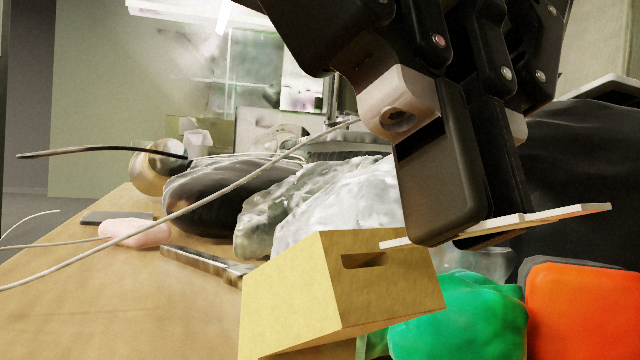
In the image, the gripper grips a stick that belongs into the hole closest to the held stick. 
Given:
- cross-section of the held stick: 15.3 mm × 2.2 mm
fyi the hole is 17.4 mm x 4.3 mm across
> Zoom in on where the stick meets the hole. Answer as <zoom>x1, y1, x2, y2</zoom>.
<zoom>300, 0, 630, 330</zoom>
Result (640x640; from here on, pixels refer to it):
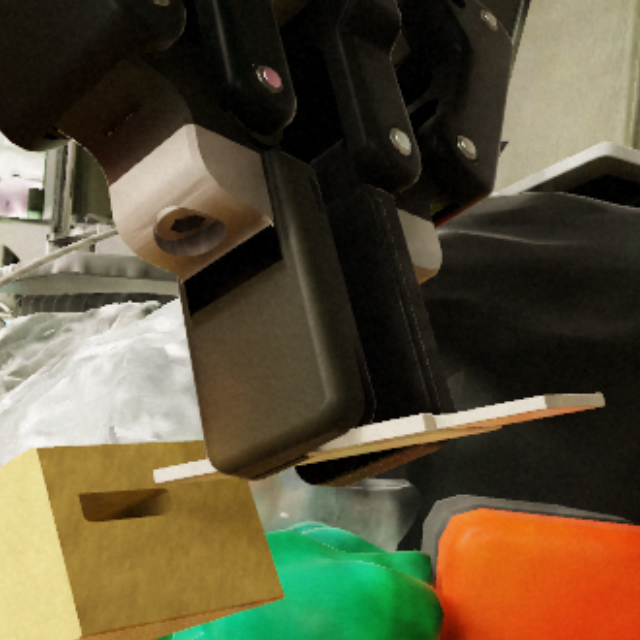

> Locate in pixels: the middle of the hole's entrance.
(128, 504)

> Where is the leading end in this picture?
(192, 474)

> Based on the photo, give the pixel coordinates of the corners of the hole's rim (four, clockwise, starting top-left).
(77, 493), (167, 486), (175, 513), (85, 523)

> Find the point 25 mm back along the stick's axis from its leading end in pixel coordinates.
(329, 448)

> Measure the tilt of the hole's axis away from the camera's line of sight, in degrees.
44

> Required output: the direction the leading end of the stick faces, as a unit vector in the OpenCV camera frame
[-0.55, 0.24, 0.80]

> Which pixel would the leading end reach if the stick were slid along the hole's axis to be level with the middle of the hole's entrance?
(165, 487)

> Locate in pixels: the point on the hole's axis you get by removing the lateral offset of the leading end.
(155, 490)

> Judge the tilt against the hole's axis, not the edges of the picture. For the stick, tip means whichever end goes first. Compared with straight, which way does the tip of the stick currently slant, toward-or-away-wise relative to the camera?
Away from the camera

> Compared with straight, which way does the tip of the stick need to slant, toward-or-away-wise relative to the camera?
Toward the camera

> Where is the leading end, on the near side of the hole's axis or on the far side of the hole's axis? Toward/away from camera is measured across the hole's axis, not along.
far side

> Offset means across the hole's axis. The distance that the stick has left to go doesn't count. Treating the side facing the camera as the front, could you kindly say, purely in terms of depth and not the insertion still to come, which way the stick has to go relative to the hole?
Toward the front

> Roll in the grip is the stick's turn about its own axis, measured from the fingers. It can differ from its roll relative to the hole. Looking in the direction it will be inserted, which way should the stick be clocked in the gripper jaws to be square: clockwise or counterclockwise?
Clockwise

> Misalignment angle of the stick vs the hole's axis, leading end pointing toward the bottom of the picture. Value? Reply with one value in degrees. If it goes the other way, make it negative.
-10

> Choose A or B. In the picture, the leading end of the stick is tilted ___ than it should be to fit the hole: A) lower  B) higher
B
